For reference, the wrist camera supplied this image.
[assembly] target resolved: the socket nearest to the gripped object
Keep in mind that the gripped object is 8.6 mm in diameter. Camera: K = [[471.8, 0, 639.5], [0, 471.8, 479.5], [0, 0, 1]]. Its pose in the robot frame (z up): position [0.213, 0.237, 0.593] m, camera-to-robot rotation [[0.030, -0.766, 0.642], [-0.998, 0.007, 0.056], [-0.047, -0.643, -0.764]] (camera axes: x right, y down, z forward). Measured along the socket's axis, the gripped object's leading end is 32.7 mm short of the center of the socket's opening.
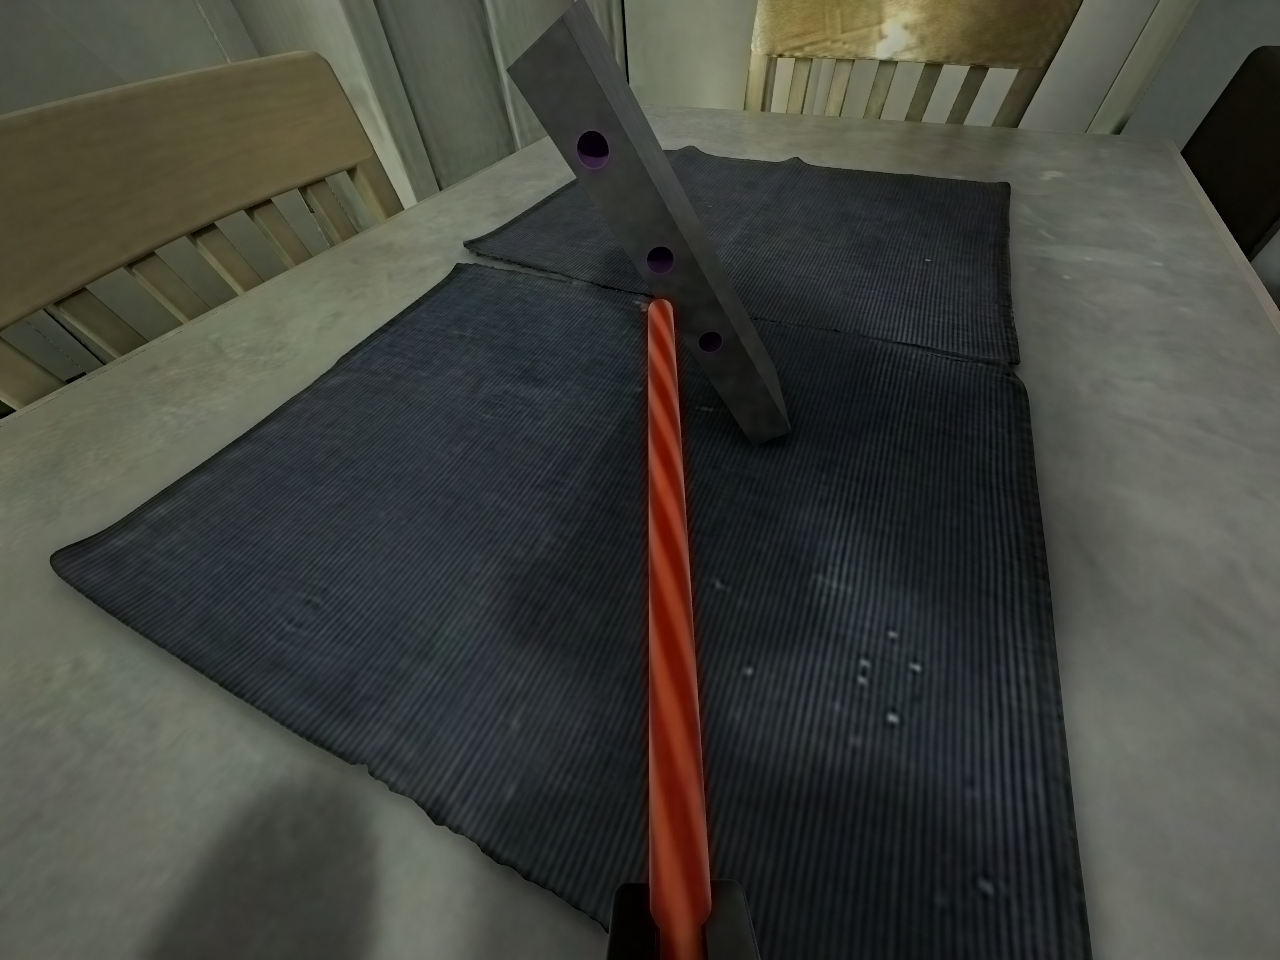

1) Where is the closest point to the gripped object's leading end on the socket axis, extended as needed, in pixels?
[660, 304]
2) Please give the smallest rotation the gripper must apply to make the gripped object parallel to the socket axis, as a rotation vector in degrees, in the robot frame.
[0, 0, -1]
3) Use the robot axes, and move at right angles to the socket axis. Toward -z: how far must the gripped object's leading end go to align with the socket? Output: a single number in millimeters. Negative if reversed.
-2.2
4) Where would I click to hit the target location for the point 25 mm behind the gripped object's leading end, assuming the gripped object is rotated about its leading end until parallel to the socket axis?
[660, 351]
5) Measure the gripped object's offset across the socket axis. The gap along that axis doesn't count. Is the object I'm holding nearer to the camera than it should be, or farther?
It's farther than it should be.
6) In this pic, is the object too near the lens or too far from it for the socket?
Too far
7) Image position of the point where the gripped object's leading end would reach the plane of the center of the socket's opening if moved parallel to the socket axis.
[660, 265]
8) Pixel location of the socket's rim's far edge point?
[660, 273]
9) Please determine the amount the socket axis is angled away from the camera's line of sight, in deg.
25°
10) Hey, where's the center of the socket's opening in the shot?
[660, 260]
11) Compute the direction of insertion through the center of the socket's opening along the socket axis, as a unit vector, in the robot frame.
[1.00, 0.00, 0.00]
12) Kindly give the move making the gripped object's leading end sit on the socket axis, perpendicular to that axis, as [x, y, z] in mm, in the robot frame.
[0.0, 0.1, 2.2]
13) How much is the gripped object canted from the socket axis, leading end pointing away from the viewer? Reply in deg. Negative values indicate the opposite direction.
0
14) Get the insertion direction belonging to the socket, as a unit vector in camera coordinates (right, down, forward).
[0.03, -0.77, 0.64]
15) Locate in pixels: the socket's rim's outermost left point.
[646, 260]
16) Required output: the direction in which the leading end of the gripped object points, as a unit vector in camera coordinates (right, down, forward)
[0.01, -0.76, 0.64]
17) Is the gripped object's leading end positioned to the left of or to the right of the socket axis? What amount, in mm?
Right, 0.1 mm
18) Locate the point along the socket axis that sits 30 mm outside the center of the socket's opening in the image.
[660, 299]
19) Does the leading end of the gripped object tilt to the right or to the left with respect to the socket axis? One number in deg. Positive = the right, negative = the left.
-1
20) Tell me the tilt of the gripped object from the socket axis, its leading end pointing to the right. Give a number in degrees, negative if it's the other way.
-1
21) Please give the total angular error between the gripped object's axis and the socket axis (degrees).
1°
